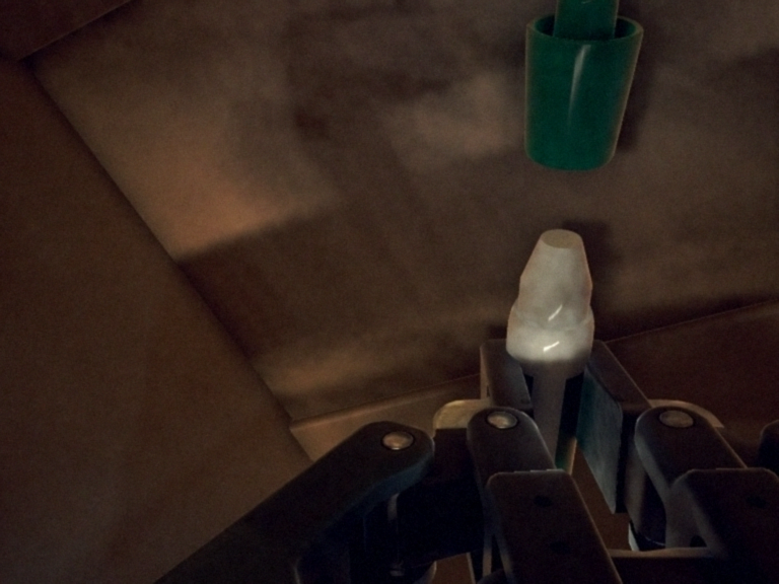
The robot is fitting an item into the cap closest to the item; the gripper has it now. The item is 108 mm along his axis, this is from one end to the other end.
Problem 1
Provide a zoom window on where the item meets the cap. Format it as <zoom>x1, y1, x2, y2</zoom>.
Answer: <zoom>380, 60, 750, 430</zoom>
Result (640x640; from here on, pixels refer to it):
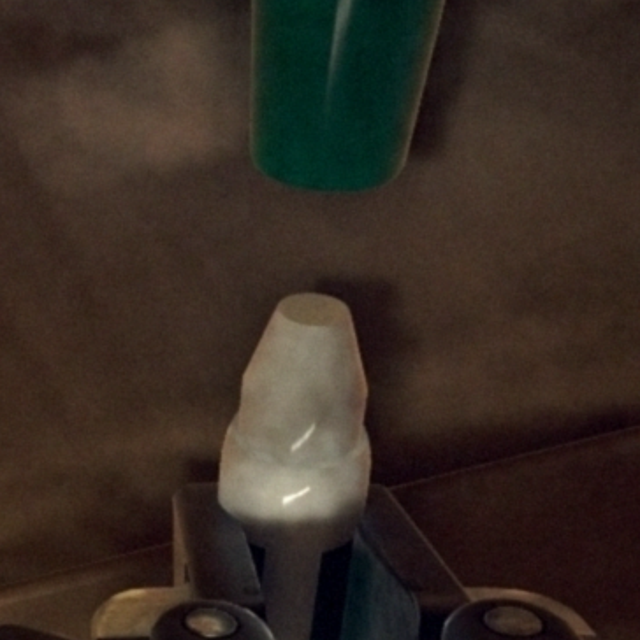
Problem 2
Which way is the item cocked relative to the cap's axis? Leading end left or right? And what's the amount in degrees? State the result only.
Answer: 0°
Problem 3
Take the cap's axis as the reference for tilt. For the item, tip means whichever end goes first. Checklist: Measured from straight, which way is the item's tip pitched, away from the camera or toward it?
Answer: The tip is pitched 3° away from the camera.
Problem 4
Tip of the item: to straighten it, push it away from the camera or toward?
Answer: Toward
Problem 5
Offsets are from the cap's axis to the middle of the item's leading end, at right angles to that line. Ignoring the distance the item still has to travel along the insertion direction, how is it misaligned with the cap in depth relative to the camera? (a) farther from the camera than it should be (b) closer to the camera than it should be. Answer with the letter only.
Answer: b
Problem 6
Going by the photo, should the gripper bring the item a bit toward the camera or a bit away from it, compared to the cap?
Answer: A bit away from the camera, 2.9 mm.
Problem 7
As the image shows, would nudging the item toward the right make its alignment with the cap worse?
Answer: Yes
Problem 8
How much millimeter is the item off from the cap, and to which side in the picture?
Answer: 0.7 mm to the right
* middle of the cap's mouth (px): (326, 159)
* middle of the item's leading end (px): (313, 309)
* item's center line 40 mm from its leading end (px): (280, 580)
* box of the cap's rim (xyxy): [257, 133, 396, 189]
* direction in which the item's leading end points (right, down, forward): [-0.02, -0.85, -0.53]
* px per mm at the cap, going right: 9.5
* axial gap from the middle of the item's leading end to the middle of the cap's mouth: 16.9 mm
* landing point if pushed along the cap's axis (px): (331, 171)
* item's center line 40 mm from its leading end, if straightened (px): (279, 570)
